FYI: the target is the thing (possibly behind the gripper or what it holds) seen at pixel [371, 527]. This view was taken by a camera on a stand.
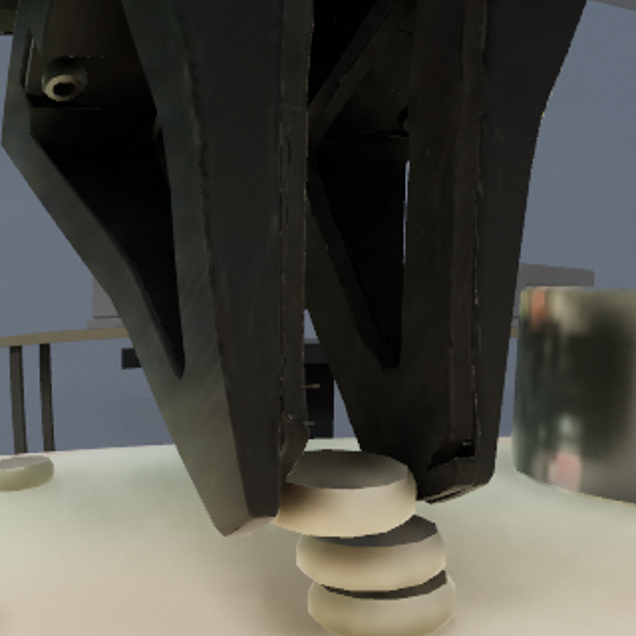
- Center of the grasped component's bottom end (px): (335, 510)
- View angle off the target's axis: 74°
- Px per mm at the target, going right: 9.3
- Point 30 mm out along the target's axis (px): (380, 240)
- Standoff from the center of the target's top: 2.9 mm
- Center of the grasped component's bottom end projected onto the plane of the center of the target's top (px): (336, 538)

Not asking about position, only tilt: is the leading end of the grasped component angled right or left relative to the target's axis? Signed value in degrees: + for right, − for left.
-2

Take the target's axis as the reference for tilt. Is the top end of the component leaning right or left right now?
Right

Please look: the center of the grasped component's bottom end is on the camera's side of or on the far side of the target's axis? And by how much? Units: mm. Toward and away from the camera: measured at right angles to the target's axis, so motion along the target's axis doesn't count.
3.9 mm to the camera's side

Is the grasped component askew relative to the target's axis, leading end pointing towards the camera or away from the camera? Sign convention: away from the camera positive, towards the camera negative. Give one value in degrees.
4

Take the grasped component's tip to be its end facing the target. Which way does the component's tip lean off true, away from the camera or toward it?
Away
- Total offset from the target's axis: 5.4 mm
